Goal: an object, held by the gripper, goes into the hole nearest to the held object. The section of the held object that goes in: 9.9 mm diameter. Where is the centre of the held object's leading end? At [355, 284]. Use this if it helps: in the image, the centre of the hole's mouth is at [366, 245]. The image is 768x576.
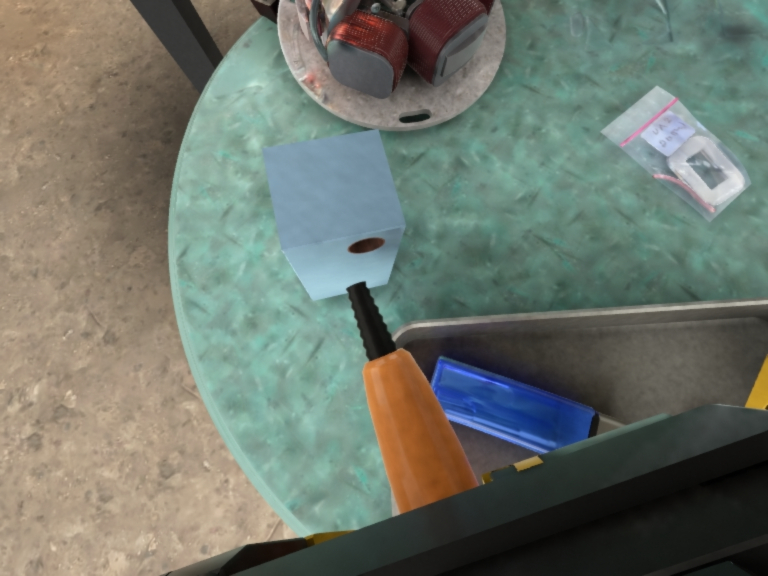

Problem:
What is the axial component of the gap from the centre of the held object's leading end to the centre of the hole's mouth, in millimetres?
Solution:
12.2 mm
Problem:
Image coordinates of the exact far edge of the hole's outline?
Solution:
[367, 251]
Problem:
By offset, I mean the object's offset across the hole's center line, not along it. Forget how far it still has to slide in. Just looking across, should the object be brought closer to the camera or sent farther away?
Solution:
farther away
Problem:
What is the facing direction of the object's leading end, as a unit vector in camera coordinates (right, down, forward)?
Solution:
[-0.37, -0.92, 0.15]
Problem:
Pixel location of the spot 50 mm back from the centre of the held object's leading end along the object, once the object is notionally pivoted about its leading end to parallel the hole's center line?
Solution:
[396, 453]
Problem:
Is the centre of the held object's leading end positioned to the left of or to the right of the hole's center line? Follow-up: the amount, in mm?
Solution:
Left, 6.3 mm
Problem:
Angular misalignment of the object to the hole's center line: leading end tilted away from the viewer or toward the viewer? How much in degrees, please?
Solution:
Toward, 4°
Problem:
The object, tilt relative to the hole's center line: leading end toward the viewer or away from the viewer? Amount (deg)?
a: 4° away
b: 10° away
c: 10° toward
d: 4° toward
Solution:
d
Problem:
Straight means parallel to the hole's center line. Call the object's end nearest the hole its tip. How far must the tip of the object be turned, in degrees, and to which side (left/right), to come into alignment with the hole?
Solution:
7 degrees, right
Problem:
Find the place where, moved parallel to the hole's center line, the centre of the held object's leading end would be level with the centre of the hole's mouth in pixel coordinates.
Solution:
[346, 248]
